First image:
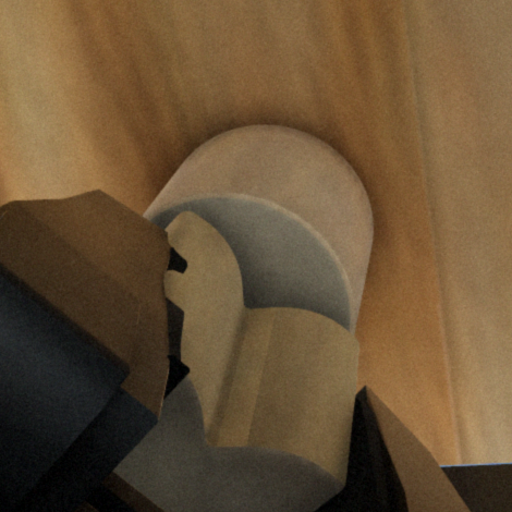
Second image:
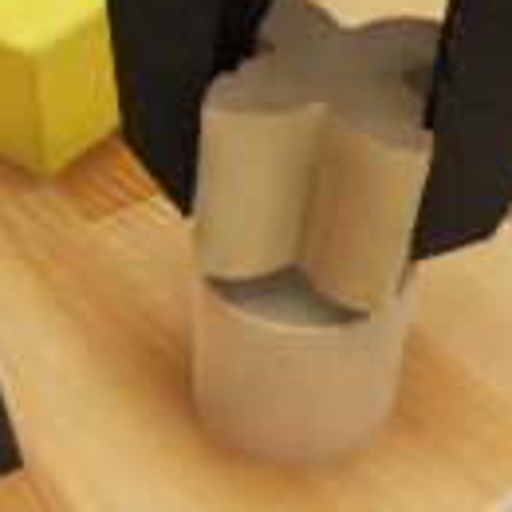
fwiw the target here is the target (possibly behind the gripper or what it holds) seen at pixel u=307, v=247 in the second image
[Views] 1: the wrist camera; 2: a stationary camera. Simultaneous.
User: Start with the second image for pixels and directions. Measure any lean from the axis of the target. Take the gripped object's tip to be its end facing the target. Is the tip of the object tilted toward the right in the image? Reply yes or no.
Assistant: no
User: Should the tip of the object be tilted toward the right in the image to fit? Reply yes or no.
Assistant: yes
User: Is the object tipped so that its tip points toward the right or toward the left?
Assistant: Its tip points toward the left.
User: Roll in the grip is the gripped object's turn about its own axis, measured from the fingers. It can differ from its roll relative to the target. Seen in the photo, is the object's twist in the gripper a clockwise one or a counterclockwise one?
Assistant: It's a counterclockwise twist.
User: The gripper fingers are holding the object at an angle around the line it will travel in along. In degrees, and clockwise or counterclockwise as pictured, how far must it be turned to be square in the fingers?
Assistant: 2 degrees, clockwise
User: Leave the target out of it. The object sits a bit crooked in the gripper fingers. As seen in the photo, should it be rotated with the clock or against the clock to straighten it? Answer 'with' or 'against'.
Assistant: with
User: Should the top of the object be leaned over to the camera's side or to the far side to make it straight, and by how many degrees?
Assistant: To the far side, 3 degrees.
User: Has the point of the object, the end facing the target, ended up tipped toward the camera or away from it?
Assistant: Away from it
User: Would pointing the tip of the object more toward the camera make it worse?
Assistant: No
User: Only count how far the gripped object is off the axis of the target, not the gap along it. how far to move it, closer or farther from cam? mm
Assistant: farther, 1.9 mm
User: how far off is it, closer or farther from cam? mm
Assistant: closer, 1.9 mm
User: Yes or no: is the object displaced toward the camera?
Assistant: Yes
